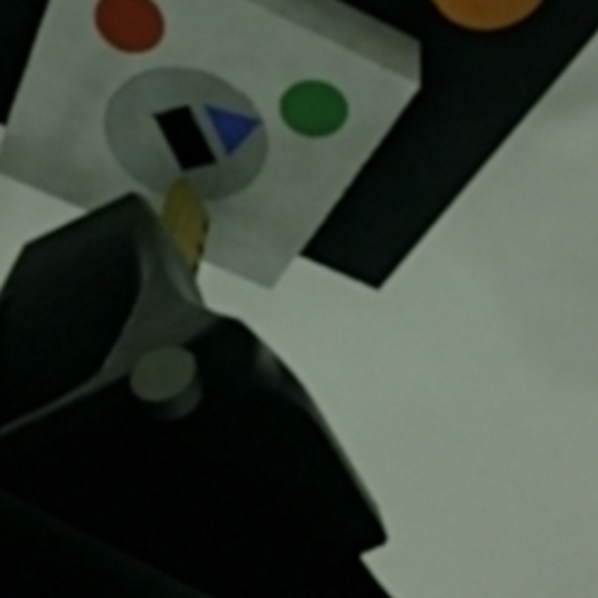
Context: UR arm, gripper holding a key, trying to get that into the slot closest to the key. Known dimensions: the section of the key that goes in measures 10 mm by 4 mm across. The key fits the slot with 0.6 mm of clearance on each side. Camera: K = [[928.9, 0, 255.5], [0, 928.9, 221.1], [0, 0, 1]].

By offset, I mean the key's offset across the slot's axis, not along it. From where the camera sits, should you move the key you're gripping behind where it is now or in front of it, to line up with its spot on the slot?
In front
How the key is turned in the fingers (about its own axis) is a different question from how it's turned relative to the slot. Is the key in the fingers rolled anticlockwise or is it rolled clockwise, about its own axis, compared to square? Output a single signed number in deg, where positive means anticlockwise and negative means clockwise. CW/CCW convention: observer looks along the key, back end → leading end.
-1
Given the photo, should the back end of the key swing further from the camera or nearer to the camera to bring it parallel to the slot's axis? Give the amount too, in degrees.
2° further
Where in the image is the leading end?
(192,193)
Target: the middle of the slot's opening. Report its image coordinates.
(185,138)
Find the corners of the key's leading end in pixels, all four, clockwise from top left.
(174,177), (188,172), (210,209), (196,213)
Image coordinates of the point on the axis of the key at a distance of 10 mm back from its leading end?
(183,228)
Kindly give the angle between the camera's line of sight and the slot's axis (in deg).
38
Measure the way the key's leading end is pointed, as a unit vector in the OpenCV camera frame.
[0.11, -0.64, 0.76]
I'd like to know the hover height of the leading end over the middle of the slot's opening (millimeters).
2.6
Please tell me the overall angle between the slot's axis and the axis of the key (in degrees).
2
